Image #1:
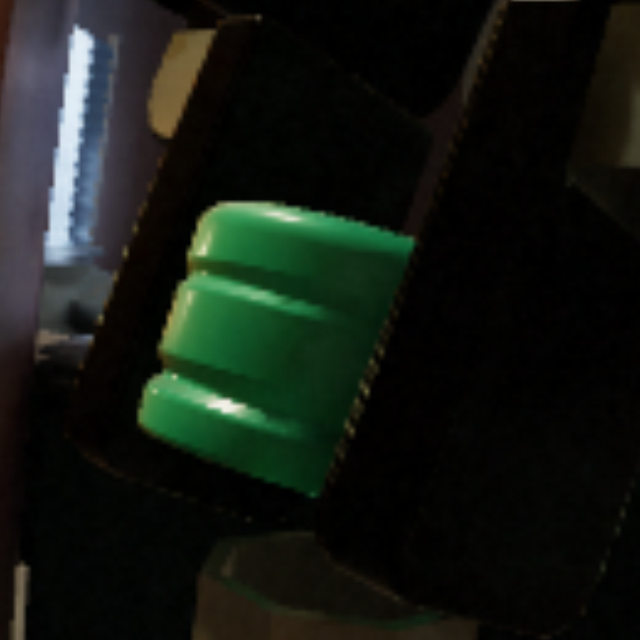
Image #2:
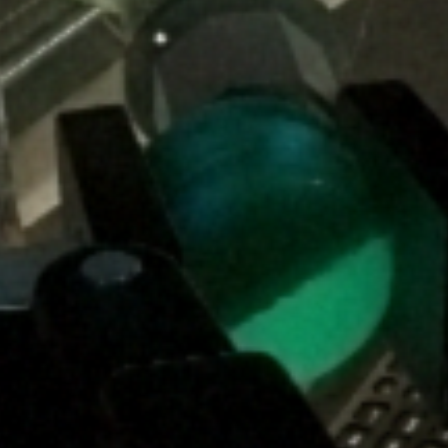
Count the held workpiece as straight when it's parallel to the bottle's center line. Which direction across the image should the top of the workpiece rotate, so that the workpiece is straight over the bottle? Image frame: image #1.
Left

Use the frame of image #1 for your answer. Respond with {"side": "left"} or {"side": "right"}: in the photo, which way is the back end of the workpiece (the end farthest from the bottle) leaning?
{"side": "right"}

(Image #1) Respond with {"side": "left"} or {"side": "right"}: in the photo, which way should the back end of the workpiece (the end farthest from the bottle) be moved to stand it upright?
{"side": "left"}

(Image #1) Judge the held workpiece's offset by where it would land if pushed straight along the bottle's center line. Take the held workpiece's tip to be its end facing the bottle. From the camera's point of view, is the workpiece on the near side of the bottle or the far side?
The far side.

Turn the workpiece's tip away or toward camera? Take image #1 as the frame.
away

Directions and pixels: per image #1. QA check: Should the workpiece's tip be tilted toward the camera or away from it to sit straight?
The tip should be tilted 8.6° away from the camera.

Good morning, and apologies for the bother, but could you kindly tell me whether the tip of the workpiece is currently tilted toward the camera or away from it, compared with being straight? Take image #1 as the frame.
Toward

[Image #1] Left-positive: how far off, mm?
3.4 mm

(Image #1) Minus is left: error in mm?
-3.4 mm
